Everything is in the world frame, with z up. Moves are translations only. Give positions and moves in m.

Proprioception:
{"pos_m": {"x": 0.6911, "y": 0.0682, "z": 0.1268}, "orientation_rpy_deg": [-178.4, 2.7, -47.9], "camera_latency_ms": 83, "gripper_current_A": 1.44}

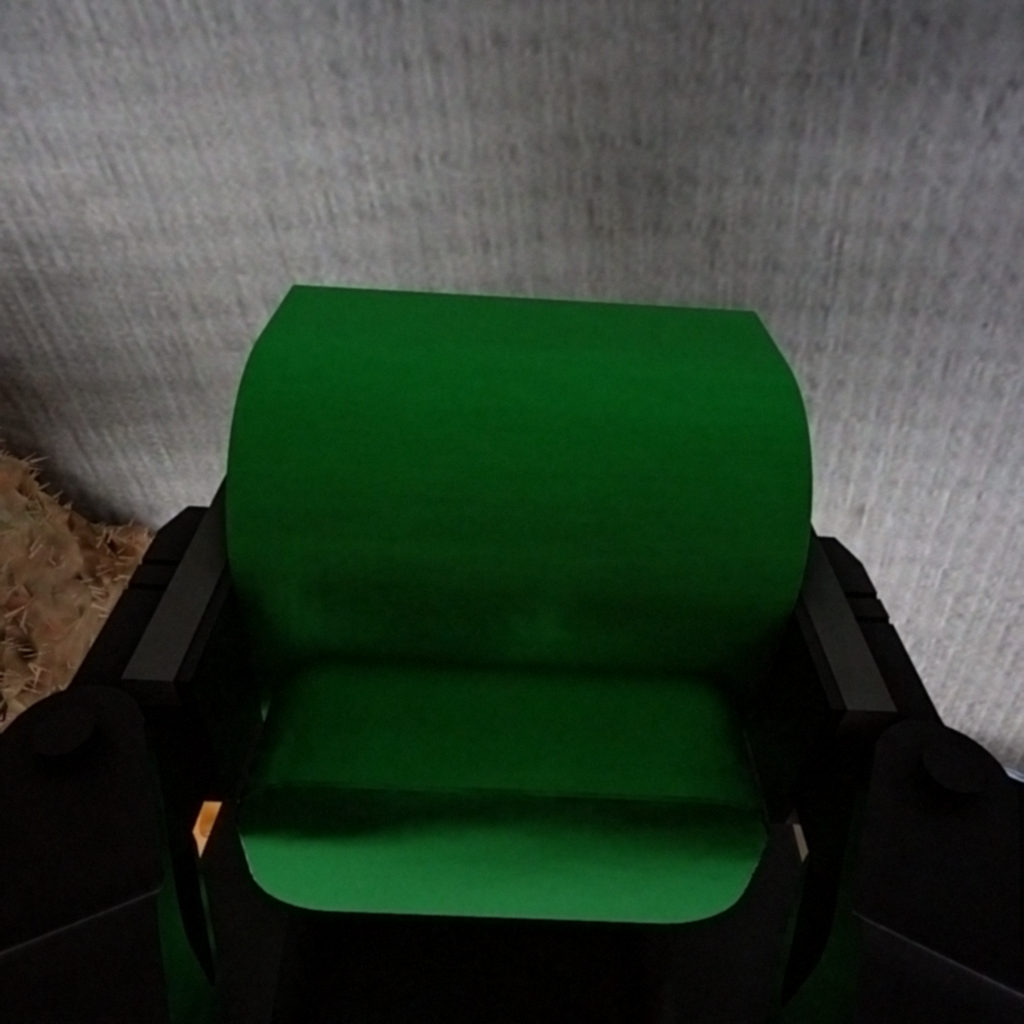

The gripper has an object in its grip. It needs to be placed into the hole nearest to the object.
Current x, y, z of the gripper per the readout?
{"x": 0.6911, "y": 0.0682, "z": 0.1268}
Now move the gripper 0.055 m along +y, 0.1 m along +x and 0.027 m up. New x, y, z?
{"x": 0.7911, "y": 0.1232, "z": 0.1538}
